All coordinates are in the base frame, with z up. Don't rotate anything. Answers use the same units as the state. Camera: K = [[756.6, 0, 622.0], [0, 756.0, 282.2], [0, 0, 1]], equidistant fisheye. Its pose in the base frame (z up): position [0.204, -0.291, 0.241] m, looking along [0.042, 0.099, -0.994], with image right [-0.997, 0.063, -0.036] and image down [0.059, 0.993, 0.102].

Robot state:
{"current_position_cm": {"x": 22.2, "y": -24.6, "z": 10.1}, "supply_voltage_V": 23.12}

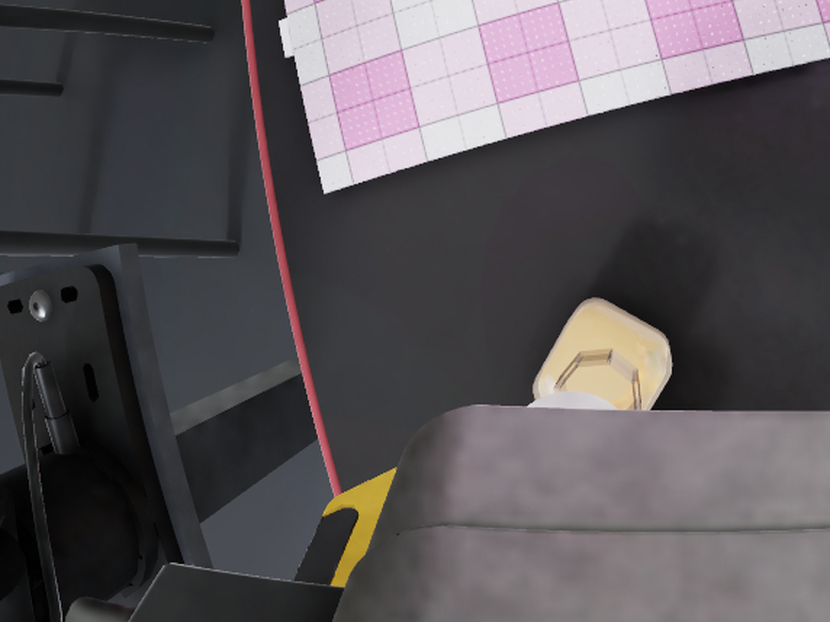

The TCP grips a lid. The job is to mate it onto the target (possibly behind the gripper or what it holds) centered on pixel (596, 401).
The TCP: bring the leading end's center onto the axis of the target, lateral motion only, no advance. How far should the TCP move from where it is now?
{"x": -0.3, "y": -0.2, "z": 0.0}
